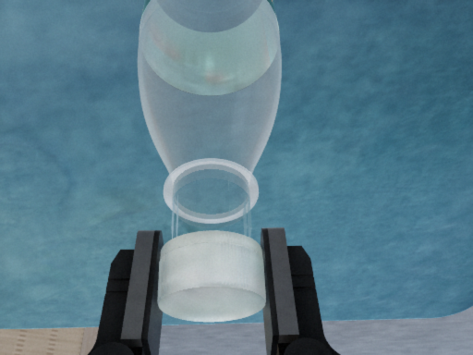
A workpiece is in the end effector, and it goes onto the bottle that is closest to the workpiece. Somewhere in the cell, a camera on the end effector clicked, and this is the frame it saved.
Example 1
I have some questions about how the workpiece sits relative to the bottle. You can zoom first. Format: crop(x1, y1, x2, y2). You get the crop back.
crop(110, 180, 270, 340)
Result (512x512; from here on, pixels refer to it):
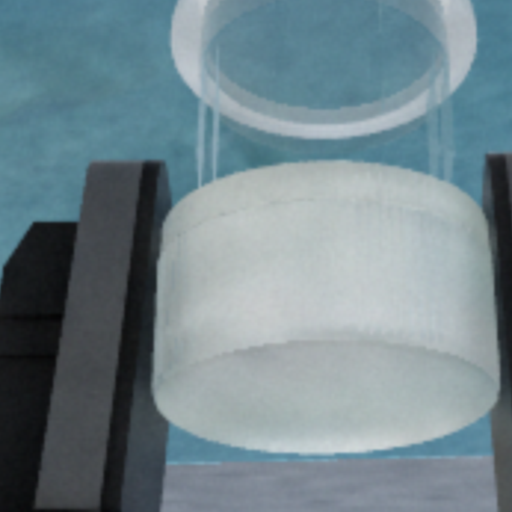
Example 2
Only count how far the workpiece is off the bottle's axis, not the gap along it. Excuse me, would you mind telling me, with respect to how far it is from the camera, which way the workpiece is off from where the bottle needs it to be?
Too far from the camera
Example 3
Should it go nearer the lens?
Yes
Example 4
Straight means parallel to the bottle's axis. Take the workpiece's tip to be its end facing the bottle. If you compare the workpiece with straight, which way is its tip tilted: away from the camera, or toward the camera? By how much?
Toward the camera, 10 degrees
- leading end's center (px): (325, 232)
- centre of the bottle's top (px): (325, 182)
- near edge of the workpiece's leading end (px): (325, 159)
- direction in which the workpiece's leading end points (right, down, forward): [-0.03, -0.84, 0.53]
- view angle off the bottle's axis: 54°
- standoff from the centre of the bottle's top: 4.5 mm
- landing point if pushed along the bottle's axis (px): (325, 193)
